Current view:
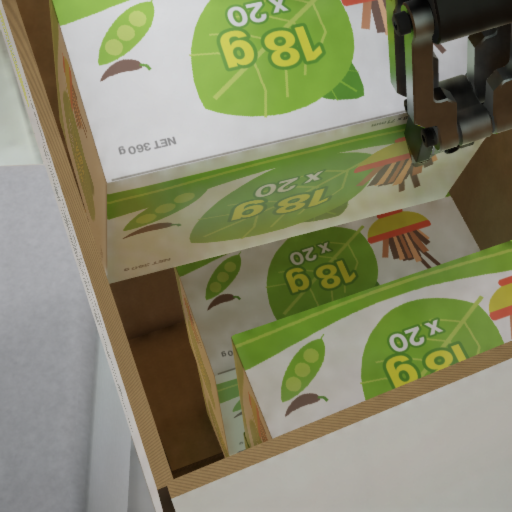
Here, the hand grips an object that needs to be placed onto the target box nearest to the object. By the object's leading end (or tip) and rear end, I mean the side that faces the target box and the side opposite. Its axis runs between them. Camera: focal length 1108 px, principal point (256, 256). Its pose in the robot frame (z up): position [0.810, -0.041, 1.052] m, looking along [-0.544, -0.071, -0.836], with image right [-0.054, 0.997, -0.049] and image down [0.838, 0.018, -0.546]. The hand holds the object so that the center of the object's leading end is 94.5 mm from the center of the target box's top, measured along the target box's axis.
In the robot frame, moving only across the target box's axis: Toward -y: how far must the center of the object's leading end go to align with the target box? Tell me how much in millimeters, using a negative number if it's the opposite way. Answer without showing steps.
-31.7
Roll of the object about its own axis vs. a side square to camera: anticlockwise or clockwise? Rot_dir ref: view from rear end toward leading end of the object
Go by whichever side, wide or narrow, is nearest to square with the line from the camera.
anticlockwise
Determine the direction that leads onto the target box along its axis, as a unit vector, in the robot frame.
[0.00, 0.00, -1.00]
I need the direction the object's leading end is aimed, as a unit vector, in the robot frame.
[-0.20, -0.18, -0.96]
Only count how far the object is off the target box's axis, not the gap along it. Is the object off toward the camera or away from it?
toward
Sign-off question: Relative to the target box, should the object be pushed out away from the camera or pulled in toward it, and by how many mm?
Out away from the camera, 8.7 mm
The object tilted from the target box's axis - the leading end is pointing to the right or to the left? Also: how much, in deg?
left, 9.7°
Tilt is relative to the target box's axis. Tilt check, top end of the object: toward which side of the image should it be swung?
Left
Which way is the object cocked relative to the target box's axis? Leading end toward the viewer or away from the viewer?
away
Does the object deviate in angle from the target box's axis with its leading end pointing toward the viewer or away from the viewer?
away
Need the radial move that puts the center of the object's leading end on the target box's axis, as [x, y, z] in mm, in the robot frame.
[-10.6, 31.7, 0.0]
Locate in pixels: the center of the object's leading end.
(253, 160)
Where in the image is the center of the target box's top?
(332, 266)
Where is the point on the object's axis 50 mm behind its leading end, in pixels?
(270, 98)
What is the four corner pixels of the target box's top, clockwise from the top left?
(169, 250), (437, 168), (500, 284), (214, 375)
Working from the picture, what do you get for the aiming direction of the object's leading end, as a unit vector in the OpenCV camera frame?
[-0.12, 0.36, 0.93]
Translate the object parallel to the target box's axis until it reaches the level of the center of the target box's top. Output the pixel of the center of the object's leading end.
(263, 284)
